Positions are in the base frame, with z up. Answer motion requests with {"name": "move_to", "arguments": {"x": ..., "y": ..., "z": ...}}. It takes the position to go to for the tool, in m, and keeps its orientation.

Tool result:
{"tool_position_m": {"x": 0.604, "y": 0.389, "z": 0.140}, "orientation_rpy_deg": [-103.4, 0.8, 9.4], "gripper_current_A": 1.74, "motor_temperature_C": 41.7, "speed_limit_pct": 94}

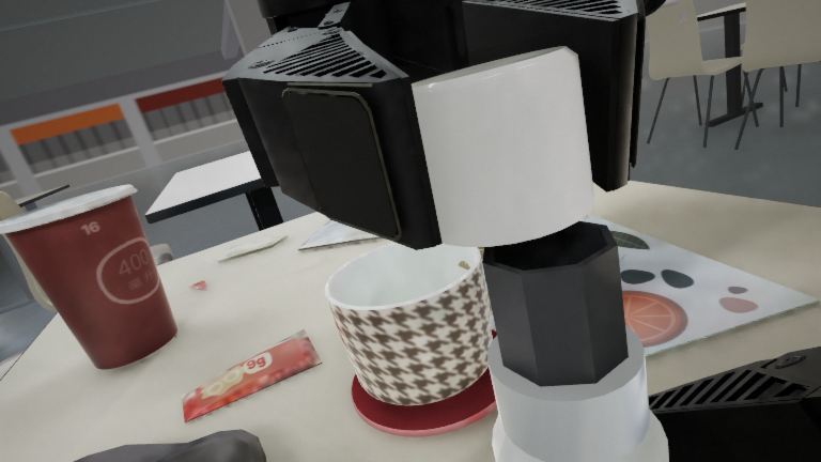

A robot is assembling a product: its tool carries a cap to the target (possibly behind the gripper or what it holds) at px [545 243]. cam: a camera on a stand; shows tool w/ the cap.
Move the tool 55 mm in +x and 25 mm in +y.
{"name": "move_to", "arguments": {"x": 0.659, "y": 0.414, "z": 0.140}}
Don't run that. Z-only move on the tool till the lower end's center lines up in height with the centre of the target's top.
{"name": "move_to", "arguments": {"x": 0.604, "y": 0.389, "z": 0.132}}
